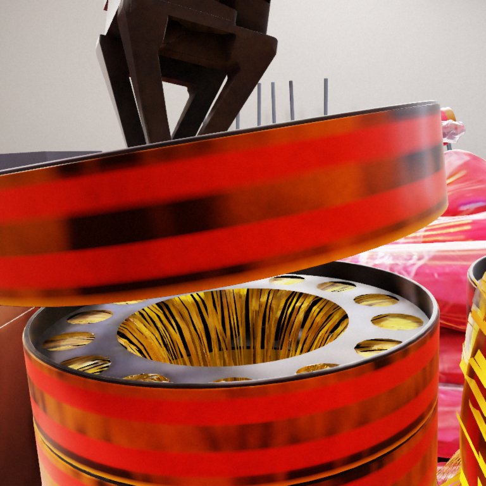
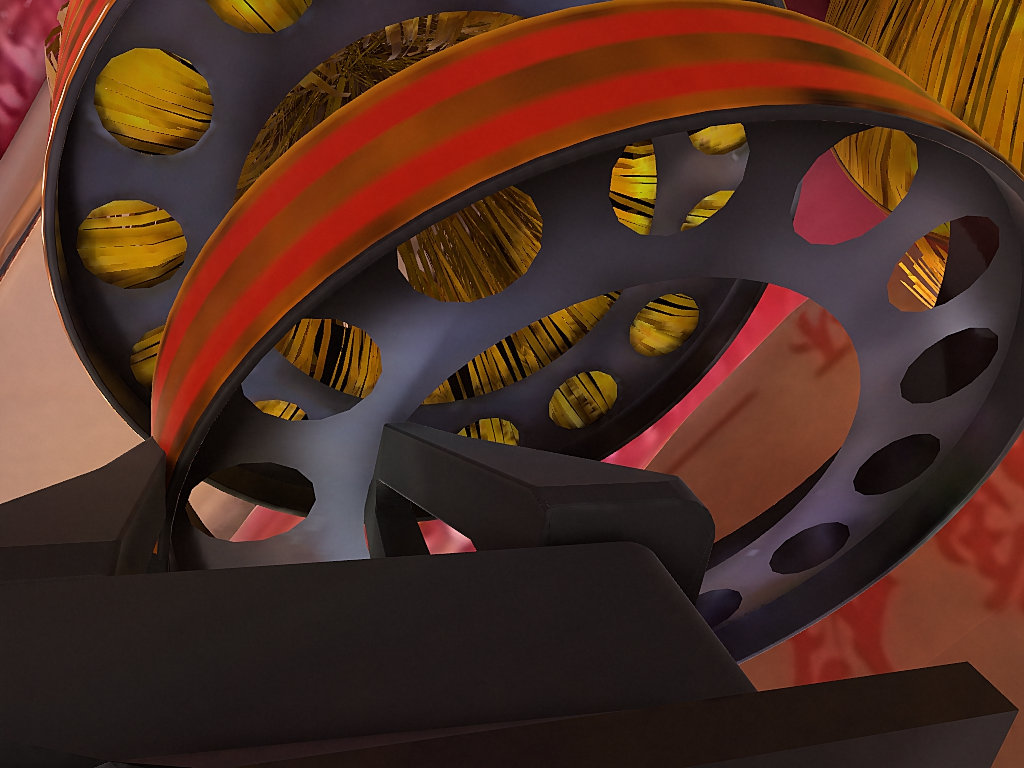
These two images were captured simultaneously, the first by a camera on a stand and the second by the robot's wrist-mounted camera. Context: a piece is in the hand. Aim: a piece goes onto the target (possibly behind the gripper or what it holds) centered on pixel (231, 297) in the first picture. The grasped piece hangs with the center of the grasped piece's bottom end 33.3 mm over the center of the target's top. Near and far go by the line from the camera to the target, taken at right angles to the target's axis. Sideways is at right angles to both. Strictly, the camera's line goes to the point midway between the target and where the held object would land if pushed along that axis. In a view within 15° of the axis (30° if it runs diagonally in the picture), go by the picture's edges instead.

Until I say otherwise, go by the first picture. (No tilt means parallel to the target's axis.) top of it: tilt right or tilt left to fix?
right

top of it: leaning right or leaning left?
left

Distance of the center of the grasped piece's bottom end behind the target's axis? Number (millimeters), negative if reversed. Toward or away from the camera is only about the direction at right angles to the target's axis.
-21.0

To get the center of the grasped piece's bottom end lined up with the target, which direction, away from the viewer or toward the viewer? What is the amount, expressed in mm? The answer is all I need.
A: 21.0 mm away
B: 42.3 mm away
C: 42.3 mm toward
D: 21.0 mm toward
A

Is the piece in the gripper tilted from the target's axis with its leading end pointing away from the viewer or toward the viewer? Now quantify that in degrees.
1° away

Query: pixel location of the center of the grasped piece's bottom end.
[210, 228]

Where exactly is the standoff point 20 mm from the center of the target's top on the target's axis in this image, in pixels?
[229, 251]

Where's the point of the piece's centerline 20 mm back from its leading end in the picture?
[200, 175]

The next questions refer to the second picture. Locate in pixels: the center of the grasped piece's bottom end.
[582, 399]

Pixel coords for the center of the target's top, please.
[469, 257]

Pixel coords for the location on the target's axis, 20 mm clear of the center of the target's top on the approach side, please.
[497, 308]

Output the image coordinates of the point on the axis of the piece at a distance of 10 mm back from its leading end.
[599, 434]

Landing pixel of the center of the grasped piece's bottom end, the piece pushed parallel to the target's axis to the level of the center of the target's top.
[529, 309]

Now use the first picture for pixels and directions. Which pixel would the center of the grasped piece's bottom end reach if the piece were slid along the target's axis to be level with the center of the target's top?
[215, 313]
